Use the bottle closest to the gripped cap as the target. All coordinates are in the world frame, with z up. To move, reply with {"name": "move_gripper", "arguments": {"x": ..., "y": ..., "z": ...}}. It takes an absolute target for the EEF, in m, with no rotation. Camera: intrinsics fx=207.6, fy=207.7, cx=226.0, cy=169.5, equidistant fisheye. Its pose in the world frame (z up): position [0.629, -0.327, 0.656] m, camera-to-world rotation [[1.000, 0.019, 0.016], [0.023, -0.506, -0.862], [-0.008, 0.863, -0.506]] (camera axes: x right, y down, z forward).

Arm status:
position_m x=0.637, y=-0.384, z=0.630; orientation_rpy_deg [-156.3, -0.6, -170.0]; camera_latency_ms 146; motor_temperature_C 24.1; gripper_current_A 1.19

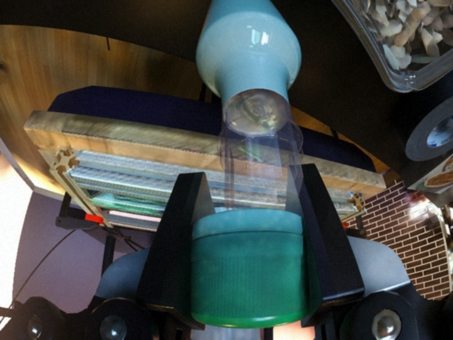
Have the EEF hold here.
{"name": "move_gripper", "arguments": {"x": 0.637, "y": -0.384, "z": 0.630}}
